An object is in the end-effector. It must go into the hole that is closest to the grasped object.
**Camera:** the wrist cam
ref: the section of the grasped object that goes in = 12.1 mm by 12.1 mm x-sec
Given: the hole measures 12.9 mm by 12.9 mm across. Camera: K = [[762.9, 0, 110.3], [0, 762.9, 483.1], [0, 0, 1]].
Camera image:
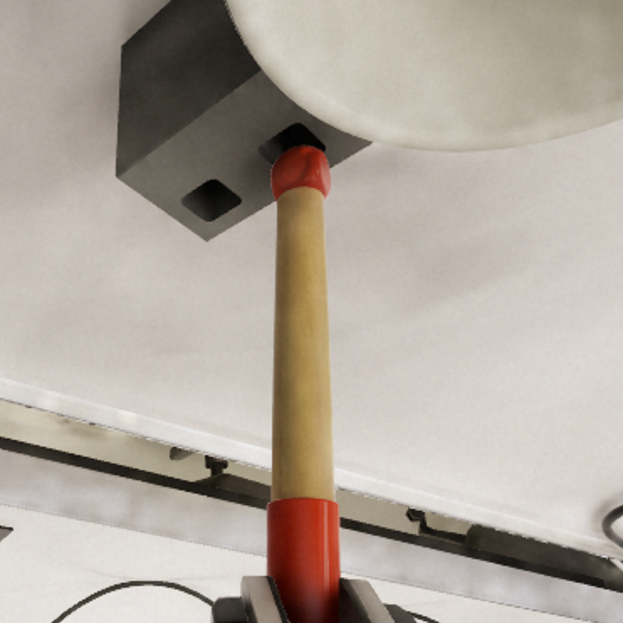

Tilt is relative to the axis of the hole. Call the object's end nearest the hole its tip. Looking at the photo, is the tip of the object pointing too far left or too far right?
It's pointing too far right.

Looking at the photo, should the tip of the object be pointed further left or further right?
It should be pointed further left.

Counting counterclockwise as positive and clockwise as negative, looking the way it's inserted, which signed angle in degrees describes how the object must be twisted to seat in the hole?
14.5°

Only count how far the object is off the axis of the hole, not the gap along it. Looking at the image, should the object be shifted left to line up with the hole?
Yes

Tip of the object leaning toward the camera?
Yes
